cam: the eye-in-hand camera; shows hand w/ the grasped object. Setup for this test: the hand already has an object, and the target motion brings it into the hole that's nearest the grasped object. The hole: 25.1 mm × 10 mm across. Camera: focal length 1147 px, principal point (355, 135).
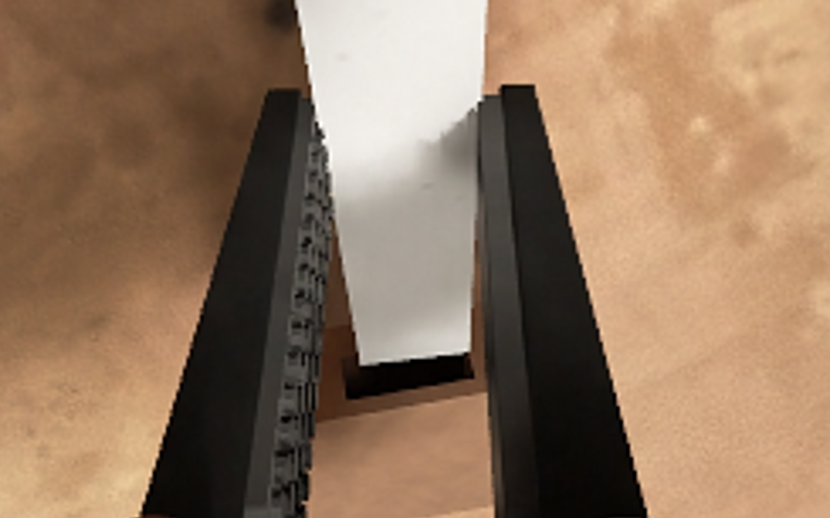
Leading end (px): (413, 344)
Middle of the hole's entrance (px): (406, 368)
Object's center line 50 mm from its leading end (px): (405, 227)
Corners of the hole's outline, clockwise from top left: (339, 358), (464, 336), (475, 378), (346, 401)
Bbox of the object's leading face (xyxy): [357, 323, 469, 365]
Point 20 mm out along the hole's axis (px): (400, 306)
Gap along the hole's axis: 3.9 mm
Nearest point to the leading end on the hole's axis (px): (405, 356)
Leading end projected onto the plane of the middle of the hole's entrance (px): (414, 355)
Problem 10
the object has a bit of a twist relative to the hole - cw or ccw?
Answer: cw
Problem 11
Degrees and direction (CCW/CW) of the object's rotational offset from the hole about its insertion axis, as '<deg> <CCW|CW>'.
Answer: 4 CW
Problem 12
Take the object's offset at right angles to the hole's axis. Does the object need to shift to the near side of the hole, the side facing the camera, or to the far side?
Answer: near
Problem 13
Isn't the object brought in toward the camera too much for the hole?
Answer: No
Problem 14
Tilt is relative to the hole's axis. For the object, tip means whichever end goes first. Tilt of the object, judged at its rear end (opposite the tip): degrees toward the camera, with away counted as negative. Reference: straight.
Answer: 13°
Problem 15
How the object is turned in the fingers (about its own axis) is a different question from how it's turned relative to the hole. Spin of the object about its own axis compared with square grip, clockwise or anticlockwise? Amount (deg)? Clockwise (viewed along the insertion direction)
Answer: Anticlockwise, 7°
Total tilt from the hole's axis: 14°
